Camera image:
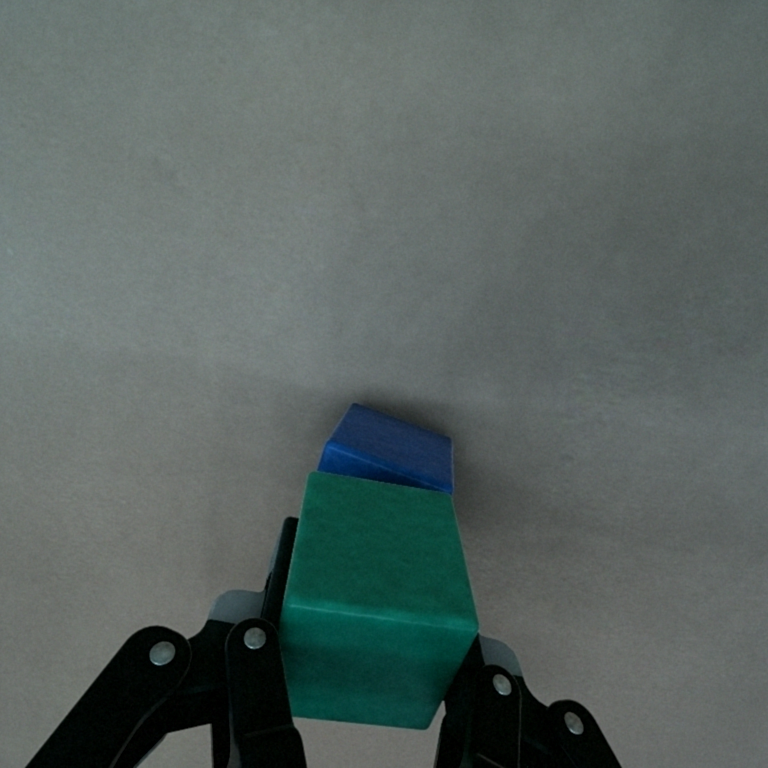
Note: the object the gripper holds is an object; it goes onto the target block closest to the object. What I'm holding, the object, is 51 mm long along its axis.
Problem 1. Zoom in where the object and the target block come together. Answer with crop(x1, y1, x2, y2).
crop(260, 368, 660, 768)
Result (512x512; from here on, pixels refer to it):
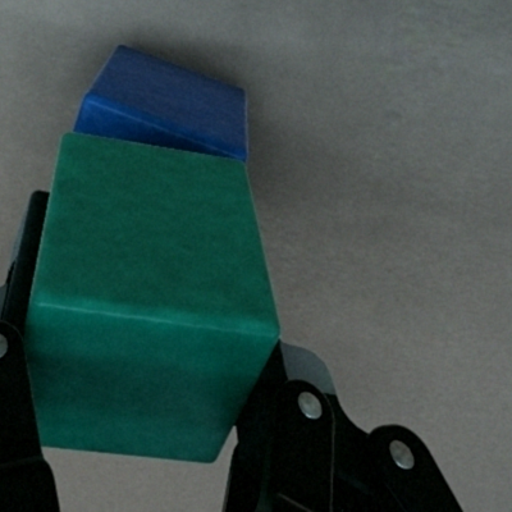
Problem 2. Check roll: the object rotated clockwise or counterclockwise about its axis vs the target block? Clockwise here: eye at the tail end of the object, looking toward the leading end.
counterclockwise
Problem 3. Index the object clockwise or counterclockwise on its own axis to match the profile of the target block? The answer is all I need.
clockwise
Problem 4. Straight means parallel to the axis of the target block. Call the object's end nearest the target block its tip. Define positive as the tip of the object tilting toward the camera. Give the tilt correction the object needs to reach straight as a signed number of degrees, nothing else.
-11
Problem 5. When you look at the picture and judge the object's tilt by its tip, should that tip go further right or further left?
The tip should go further right.
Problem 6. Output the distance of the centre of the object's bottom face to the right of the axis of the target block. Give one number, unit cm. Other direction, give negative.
0.04
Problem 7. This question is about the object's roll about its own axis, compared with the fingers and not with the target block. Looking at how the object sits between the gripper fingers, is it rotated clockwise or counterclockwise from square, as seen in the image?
Counterclockwise
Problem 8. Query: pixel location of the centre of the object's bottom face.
x=136, y=210
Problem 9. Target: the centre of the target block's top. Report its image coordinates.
x=140, y=194
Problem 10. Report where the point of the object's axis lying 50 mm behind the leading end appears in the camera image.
x=134, y=391
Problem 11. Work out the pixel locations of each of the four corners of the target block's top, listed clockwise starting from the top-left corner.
x=84, y=94, x=249, y=155, x=192, y=287, x=40, y=230
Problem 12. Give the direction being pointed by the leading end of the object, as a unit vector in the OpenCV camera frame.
[-0.02, -0.47, 0.88]
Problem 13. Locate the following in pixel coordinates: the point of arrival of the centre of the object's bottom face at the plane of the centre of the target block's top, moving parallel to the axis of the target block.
x=141, y=193
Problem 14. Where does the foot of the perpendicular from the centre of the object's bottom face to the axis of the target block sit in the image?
x=135, y=211
